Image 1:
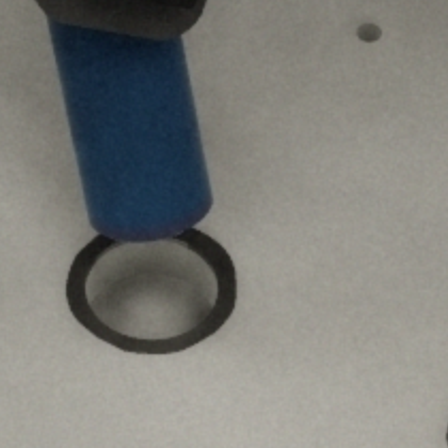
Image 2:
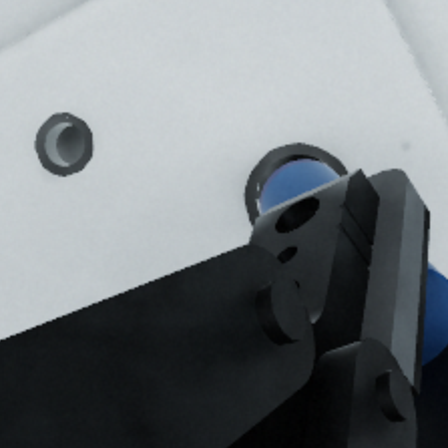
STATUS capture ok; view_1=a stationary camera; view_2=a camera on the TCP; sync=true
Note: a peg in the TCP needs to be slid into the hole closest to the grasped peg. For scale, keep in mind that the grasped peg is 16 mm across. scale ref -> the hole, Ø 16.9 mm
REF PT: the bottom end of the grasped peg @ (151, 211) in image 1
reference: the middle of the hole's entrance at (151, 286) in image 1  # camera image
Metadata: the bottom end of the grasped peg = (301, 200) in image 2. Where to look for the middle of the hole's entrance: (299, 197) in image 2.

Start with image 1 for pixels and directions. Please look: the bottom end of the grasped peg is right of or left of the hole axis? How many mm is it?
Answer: left, 0.2 mm
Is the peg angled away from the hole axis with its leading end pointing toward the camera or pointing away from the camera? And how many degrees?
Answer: toward, 20°
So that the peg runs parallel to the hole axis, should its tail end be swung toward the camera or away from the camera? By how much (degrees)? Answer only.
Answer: toward, 20°
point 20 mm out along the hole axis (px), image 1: (153, 188)
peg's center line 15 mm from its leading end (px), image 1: (131, 109)
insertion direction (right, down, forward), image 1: [-0.04, 0.60, 0.80]
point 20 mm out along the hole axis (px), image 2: (300, 202)
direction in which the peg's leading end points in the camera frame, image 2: [-0.29, -0.36, 0.88]
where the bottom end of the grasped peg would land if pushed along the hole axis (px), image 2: (300, 196)
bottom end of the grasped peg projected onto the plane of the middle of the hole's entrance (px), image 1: (149, 287)
